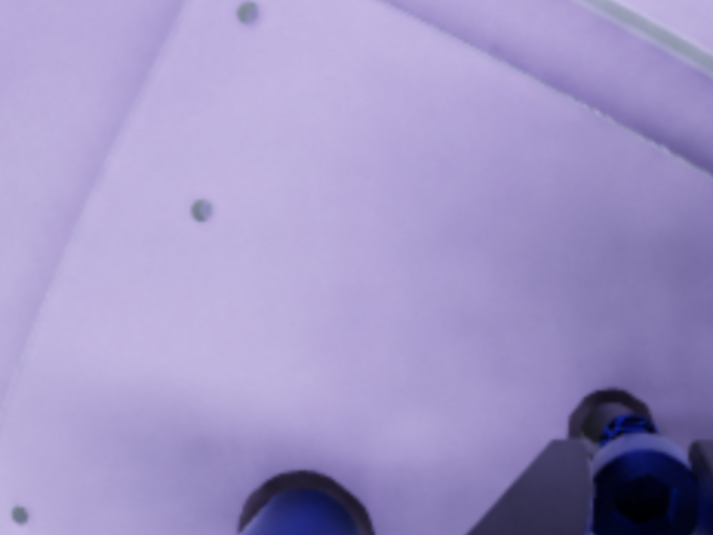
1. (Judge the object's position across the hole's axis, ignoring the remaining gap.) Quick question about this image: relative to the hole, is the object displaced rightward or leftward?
It's displaced rightward.

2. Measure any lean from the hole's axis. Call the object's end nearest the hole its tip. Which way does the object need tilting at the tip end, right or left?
Left

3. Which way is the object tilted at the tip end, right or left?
Right

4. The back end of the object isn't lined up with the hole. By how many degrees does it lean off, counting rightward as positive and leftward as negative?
-3°
